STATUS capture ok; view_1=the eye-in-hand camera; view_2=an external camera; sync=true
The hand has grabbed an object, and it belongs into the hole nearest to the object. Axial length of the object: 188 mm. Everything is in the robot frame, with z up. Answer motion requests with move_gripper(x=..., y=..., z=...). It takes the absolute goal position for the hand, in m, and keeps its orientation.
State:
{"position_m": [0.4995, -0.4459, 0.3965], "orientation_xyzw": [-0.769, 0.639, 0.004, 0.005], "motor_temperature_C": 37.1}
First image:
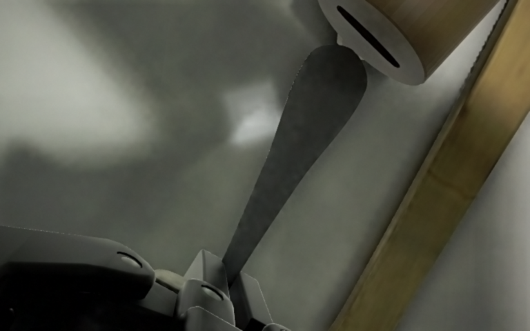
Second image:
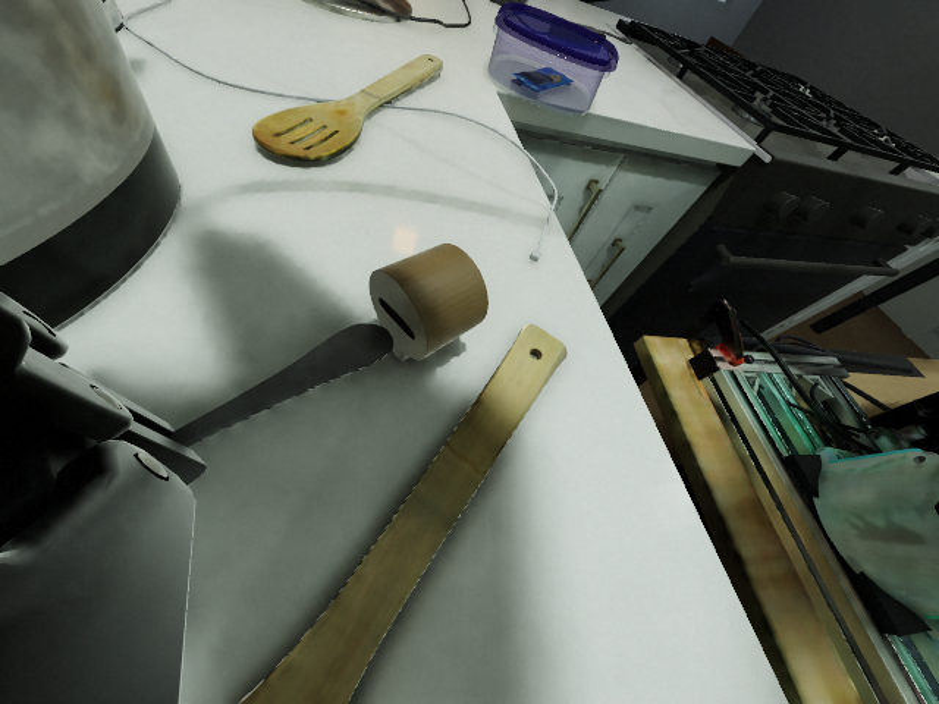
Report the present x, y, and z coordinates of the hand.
[0.4995, -0.4459, 0.3965]
